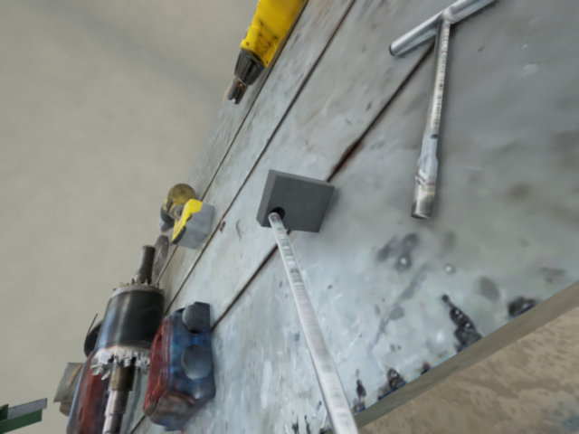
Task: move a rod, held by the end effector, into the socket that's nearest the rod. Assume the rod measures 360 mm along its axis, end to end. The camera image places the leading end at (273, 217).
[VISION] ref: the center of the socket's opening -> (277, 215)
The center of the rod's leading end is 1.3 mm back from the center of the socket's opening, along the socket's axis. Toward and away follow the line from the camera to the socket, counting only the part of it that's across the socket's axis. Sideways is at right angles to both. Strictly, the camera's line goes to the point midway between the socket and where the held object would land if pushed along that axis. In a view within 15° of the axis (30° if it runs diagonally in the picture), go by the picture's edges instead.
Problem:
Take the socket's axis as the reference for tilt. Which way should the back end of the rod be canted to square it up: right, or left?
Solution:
It should be canted right.
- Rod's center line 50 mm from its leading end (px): (283, 249)
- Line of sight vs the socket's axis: 32°
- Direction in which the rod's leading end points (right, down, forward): [-0.19, -0.47, 0.86]
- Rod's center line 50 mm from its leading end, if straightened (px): (296, 244)
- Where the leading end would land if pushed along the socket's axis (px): (273, 216)
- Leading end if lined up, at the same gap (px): (277, 215)
